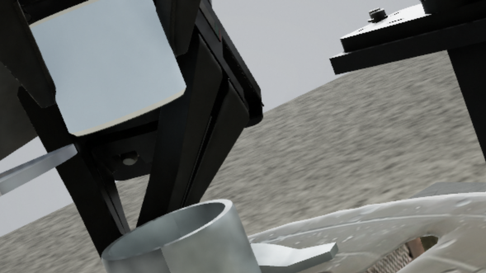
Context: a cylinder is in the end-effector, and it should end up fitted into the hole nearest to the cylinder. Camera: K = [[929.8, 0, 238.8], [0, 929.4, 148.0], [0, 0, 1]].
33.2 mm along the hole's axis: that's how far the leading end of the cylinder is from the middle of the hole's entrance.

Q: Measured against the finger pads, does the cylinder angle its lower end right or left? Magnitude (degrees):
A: 0°

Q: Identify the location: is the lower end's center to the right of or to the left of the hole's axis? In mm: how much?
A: Right, 2.6 mm

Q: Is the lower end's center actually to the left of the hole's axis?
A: No

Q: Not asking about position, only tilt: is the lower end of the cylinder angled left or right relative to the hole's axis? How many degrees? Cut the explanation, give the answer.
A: 0°

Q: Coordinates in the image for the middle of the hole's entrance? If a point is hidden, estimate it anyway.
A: (166, 228)

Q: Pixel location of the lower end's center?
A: (130, 114)

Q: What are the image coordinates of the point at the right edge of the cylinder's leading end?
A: (187, 91)

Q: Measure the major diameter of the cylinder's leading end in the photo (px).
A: 125 px

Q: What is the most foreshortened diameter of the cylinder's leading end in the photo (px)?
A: 10 px

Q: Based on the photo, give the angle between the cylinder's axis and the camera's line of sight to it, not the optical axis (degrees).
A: 85°

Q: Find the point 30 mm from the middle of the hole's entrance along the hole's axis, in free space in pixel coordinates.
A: (125, 129)

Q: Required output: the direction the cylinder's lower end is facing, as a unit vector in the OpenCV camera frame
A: [0.36, 0.92, 0.16]

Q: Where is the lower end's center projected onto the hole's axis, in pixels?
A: (121, 118)

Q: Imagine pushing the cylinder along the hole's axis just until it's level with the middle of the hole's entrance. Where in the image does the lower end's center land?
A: (175, 223)
